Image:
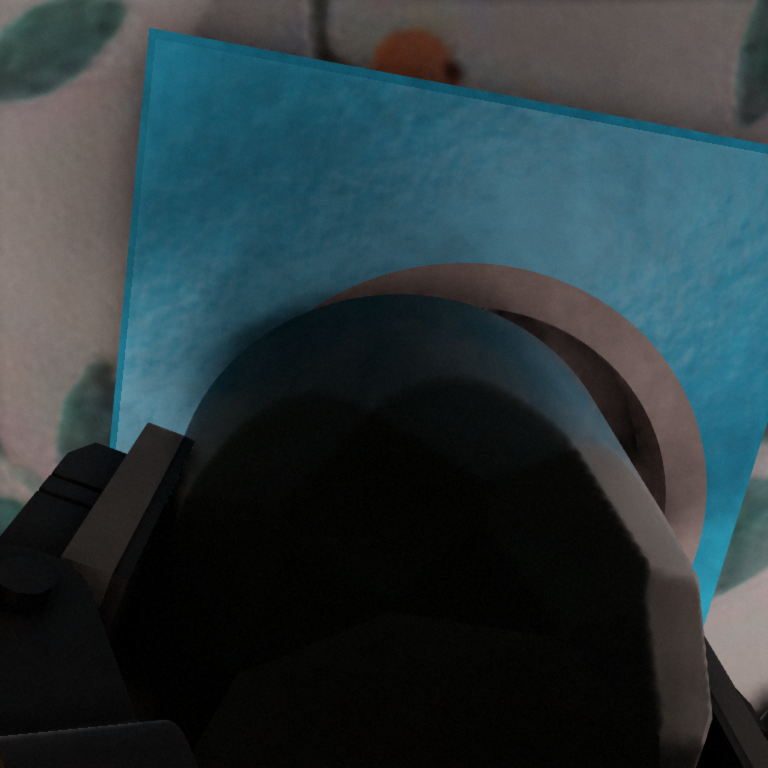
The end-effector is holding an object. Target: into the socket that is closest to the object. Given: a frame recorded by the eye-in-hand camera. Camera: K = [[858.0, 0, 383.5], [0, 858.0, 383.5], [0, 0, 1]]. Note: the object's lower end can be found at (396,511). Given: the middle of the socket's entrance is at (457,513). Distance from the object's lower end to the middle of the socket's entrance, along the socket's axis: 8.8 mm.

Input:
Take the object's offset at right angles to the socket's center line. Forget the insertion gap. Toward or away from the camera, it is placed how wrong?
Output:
Too much toward the camera
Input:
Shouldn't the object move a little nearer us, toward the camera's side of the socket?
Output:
No
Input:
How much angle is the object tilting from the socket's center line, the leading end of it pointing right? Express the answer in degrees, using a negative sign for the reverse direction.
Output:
1.2
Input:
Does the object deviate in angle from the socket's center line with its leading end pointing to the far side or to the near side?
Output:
near side
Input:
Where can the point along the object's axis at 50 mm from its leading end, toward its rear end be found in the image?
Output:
(411,708)
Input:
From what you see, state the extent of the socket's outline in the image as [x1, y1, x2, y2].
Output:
[247, 308, 665, 693]
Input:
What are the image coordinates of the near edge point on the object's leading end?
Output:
(352,298)
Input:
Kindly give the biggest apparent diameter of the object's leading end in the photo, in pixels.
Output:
444 px
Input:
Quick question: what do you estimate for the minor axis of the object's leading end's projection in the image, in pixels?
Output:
398 px
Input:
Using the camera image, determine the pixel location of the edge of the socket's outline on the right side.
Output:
(664,474)
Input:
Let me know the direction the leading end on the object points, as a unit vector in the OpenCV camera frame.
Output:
[-0.02, -0.32, 0.95]
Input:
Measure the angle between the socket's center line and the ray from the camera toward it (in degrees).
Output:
25.5°
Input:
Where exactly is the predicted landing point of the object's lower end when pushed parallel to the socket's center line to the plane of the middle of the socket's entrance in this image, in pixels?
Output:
(394,490)
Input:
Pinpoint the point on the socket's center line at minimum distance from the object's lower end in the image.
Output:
(462,535)
